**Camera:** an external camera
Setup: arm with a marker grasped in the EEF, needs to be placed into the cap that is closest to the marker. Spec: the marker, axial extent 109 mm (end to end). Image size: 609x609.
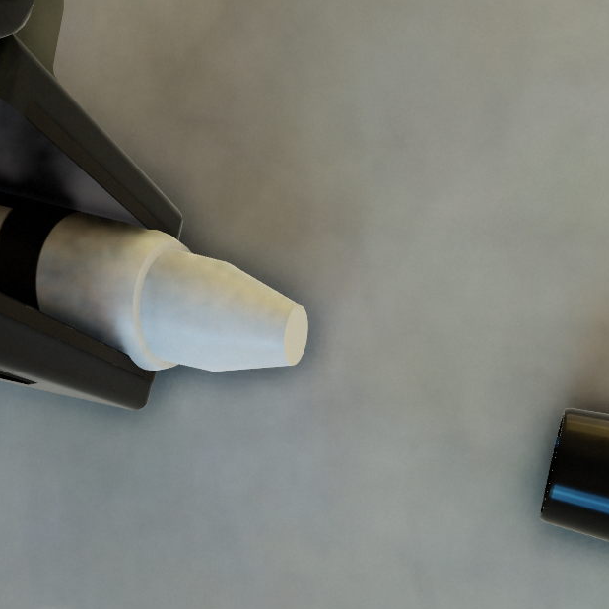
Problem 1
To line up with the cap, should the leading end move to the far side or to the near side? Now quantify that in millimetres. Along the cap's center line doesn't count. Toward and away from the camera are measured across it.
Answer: Hard to tell from this view: probably between 9.0 mm to the near side and 2.0 mm to the far side. A closer look or another angle would help.

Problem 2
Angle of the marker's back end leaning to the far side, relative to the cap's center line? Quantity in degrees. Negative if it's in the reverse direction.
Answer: 0

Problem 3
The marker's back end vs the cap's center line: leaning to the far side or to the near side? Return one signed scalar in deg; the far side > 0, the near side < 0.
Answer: 0
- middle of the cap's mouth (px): (552, 464)
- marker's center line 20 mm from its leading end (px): (143, 299)
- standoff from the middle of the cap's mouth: 37.5 mm
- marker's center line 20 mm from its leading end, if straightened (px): (143, 298)
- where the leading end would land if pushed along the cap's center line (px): (566, 400)
